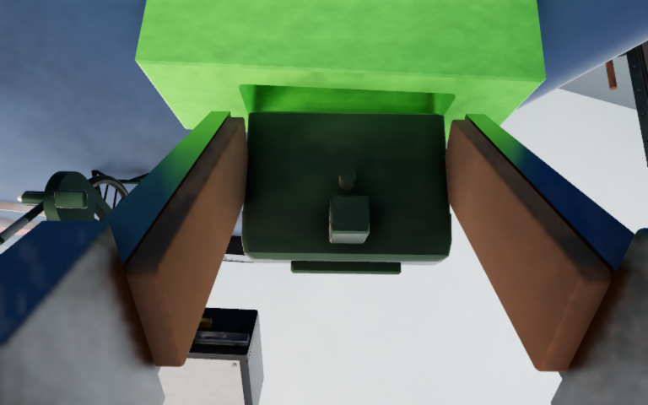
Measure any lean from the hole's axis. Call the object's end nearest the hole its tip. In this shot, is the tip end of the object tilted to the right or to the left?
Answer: It's tilted to the left.

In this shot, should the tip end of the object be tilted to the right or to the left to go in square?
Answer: It should be tilted to the right.
